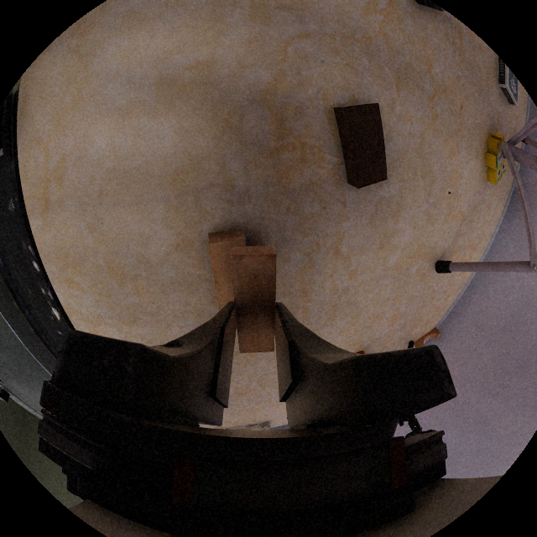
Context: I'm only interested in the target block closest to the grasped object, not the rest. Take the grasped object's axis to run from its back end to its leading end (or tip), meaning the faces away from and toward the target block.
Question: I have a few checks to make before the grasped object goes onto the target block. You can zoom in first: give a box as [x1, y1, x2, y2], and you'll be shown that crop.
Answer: [140, 190, 330, 380]
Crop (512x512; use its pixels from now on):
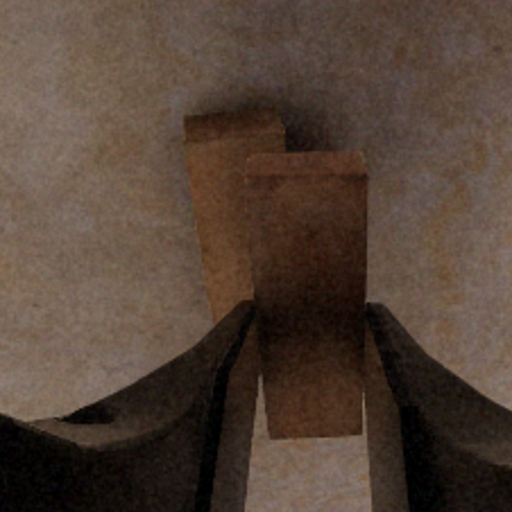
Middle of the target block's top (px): (245, 255)
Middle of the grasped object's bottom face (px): (309, 293)
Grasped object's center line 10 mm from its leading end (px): (310, 316)
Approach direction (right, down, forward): [-0.25, -0.58, 0.78]
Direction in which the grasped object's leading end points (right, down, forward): [-0.08, -0.42, 0.90]
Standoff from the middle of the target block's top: 22 mm
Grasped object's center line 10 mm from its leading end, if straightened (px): (317, 322)
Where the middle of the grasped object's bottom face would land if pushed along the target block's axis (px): (293, 239)
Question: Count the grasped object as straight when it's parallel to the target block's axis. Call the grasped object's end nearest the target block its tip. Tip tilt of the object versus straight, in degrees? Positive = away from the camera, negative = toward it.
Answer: +12.6°
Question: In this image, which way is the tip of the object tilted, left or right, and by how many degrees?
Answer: Right, 8.1 degrees
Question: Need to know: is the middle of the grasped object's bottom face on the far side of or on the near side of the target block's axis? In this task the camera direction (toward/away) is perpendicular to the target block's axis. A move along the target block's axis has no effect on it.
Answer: Near side
